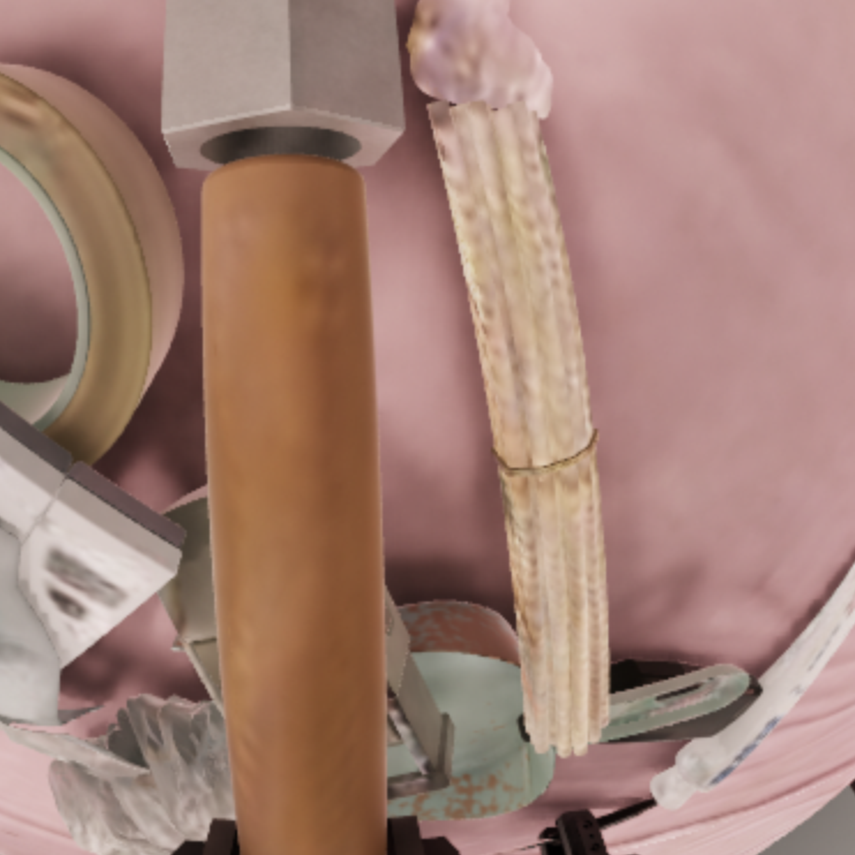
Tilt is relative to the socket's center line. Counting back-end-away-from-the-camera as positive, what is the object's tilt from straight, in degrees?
-6 degrees
